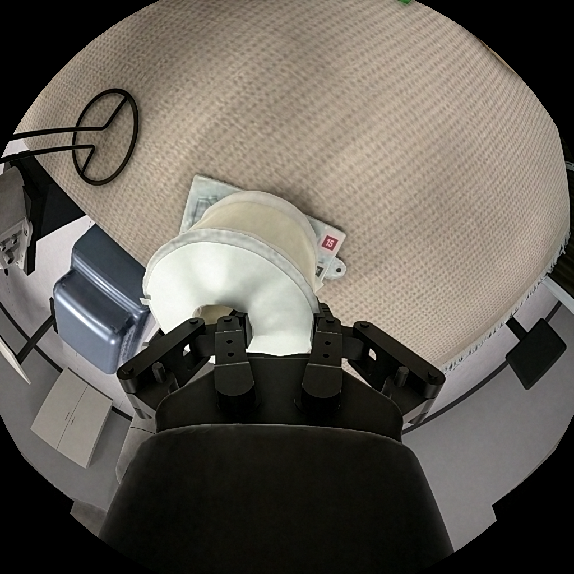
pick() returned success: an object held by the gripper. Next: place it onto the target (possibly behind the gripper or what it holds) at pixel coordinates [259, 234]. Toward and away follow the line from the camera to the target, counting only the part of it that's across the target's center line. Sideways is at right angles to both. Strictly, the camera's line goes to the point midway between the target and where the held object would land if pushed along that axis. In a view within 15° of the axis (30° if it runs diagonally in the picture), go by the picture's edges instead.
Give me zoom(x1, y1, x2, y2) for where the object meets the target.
zoom(80, 80, 400, 400)
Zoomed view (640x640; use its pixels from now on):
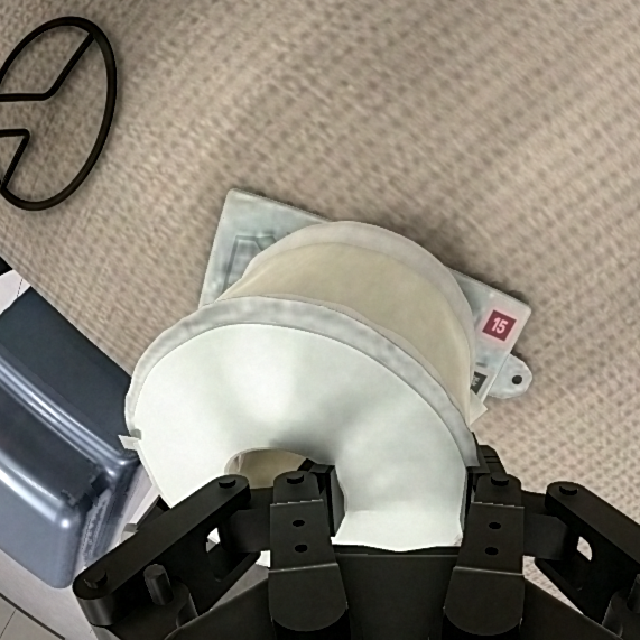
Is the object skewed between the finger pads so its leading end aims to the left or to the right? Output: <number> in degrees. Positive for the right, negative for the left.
6
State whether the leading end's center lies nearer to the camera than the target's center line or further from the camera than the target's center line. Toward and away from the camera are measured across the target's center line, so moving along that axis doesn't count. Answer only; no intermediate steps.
further
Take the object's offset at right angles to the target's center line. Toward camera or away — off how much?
16 mm away from the camera.
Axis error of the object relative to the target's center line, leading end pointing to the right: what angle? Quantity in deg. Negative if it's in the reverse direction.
4
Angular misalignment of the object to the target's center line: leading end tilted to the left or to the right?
right
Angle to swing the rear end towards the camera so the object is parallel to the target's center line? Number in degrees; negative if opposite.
8
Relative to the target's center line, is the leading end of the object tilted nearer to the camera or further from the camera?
nearer
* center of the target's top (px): (357, 308)
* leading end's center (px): (341, 345)
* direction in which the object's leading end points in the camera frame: [0.11, -0.61, 0.79]
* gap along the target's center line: 16 mm
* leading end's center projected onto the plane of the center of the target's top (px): (346, 333)
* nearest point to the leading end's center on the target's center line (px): (353, 319)
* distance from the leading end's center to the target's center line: 16 mm
